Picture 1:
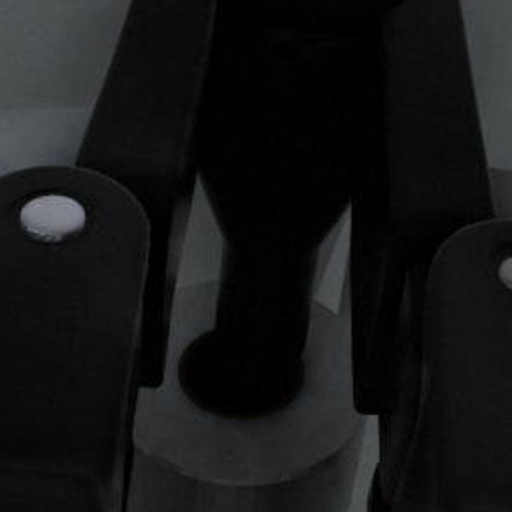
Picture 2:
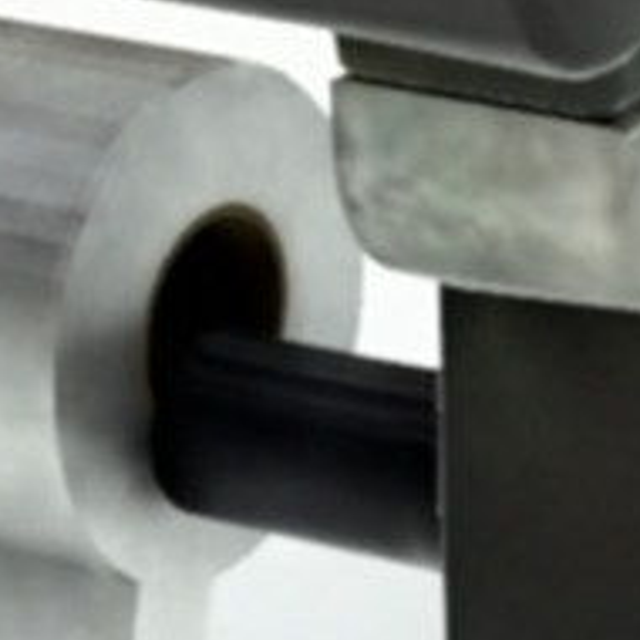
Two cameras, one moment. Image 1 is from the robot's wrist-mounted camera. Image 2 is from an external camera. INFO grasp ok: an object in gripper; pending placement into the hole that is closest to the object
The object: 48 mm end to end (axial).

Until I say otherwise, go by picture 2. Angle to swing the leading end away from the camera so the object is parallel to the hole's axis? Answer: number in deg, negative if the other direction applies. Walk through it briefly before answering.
Leading end at (203, 419)
10 mm back along its center line: (350, 451)
If it were straight, that would be at (351, 453)
The difference has a component of 1.1 px towards the camera
At about 9.71 px/mm, that's 1.1 / 9.71 = 0.1 mm
Its rear end leans asin(0.1 / 10) = 1° that way, so its leading end points away from the camera
So: -1

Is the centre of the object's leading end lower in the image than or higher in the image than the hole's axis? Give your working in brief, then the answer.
Leading end at (203, 419), hole at (215, 327)
Gap along the axis ≈ 0.2 mm
Pushed straight in, it lands at (200, 419)
Its miss has a component of 92.5 px down in the image
Scale that way ≈ 17.85 px/mm
Offset = 92.5 / 17.85 = 5.2 mm
So: lower

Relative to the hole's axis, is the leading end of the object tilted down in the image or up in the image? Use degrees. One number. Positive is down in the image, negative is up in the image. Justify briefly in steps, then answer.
Leading end at (203, 419)
10 mm back along its center line: (350, 451)
If it were straight, that would be at (351, 453)
The difference has a component of 1.1 px up in the image
At about 18.23 px/mm, that's 1.1 / 18.23 = 0.1 mm
Its rear end leans asin(0.1 / 10) = 1° that way, so its leading end points down in the image
So: 1

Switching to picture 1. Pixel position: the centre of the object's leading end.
(260, 338)

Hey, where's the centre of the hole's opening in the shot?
(241, 370)

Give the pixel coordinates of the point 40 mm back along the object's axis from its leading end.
(295, 50)

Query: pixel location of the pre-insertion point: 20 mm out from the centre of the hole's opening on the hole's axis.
(254, 238)

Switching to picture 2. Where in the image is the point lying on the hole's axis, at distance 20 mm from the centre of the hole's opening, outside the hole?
(517, 391)

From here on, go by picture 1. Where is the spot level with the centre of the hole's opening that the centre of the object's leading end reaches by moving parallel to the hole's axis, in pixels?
(259, 340)
